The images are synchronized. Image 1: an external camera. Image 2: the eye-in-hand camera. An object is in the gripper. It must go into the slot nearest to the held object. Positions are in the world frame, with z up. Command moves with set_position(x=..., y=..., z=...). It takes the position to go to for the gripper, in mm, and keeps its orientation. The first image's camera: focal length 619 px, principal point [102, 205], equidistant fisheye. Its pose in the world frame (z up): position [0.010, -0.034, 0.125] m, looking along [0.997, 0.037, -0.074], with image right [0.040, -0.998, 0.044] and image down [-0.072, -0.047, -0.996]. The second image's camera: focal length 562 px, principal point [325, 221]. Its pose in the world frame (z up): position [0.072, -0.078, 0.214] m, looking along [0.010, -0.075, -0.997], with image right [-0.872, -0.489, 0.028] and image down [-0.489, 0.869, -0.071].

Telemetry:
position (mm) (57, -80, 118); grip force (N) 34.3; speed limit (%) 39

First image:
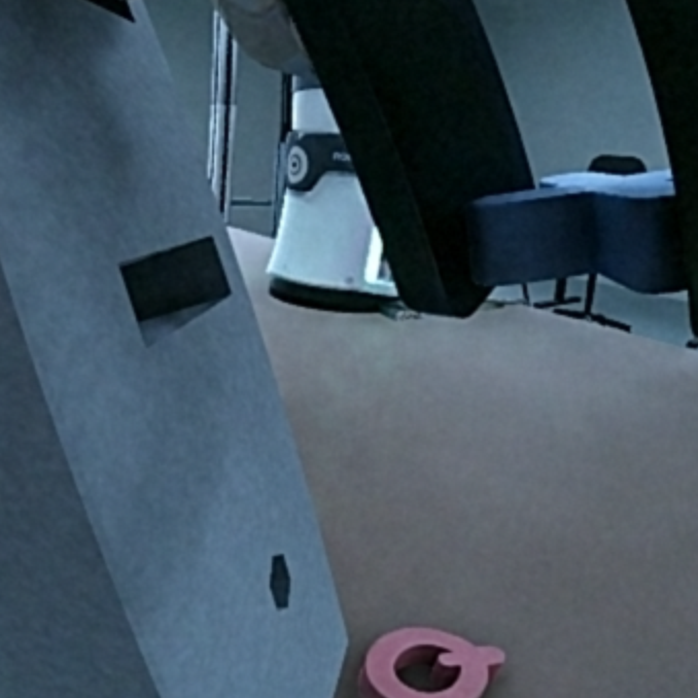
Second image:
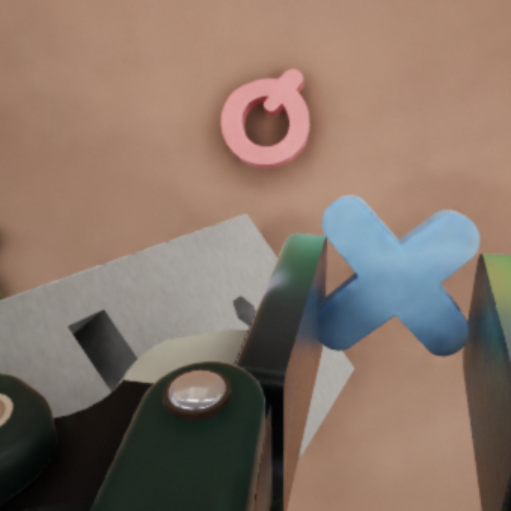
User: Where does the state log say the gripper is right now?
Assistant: (57, -80, 118)
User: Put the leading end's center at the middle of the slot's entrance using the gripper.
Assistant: set_position(x=80, y=-54, z=109)
